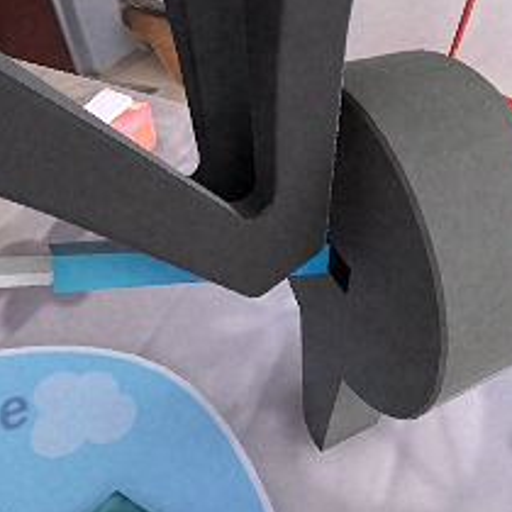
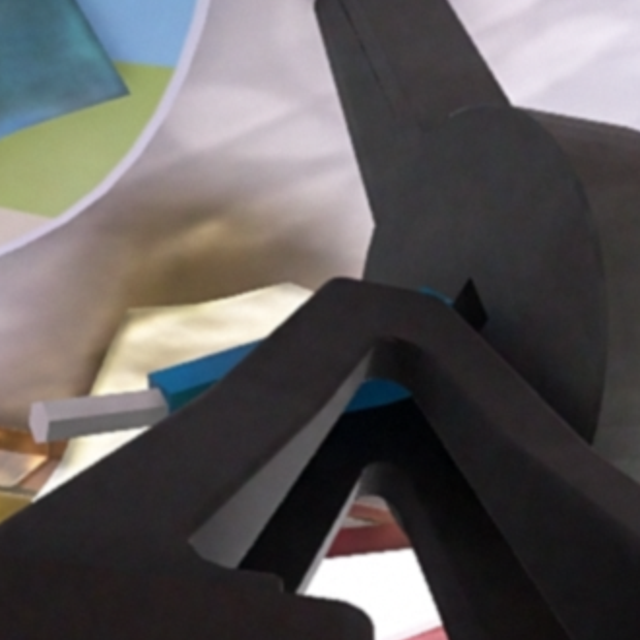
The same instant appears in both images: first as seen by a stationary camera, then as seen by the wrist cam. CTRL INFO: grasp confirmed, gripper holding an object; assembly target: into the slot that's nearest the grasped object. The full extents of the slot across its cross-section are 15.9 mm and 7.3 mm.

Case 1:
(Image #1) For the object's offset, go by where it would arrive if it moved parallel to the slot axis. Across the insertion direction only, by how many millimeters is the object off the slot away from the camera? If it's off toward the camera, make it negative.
-0.6 mm
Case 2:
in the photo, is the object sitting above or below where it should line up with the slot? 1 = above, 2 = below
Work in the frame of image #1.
1
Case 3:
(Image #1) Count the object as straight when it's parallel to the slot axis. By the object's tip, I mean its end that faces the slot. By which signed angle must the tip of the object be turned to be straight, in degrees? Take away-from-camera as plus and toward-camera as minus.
-11.9°
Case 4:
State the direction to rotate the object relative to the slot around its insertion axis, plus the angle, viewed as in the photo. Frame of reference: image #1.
clockwise, 26.5°
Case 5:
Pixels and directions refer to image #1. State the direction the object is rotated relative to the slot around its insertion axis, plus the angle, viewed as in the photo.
counterclockwise, 26.5°
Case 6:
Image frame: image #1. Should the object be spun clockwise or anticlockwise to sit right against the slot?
clockwise
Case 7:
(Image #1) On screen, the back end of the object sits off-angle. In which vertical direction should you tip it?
Down
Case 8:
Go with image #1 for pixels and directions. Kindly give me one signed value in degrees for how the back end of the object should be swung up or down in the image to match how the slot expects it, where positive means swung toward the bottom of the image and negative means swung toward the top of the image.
+12.5°
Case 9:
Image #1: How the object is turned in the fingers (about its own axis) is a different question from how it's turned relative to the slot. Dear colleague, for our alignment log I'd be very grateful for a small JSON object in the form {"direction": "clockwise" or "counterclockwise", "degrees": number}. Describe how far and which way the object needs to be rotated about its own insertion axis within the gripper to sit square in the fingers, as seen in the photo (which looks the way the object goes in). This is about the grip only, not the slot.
{"direction": "clockwise", "degrees": 12.4}
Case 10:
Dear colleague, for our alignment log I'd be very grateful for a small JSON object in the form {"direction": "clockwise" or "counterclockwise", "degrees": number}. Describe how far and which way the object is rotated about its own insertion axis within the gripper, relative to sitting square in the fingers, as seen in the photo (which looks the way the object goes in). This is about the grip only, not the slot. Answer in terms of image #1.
{"direction": "counterclockwise", "degrees": 12.4}
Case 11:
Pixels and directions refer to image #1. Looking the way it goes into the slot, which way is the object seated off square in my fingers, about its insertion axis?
Counterclockwise
